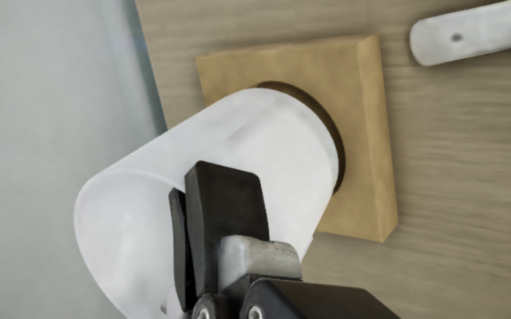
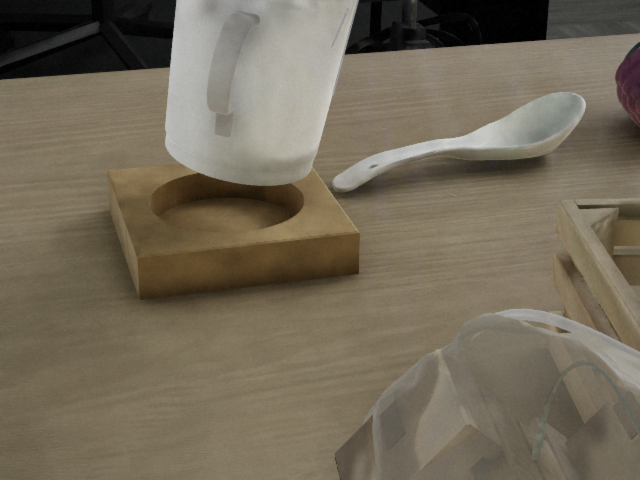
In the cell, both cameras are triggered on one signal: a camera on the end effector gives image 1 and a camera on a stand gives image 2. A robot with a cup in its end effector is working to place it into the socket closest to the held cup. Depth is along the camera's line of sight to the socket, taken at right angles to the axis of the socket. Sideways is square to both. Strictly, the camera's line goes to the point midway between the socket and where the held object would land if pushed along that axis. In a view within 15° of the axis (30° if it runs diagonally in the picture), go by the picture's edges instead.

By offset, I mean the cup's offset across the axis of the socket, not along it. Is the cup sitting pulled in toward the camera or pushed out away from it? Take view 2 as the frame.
Pushed out away from the camera, 5.5 mm.
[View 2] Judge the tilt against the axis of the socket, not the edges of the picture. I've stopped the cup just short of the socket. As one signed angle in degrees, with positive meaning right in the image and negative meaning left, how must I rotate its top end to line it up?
-10.3°
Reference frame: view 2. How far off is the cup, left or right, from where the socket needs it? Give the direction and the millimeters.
5.5 mm right
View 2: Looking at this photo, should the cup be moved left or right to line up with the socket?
It should be moved left.
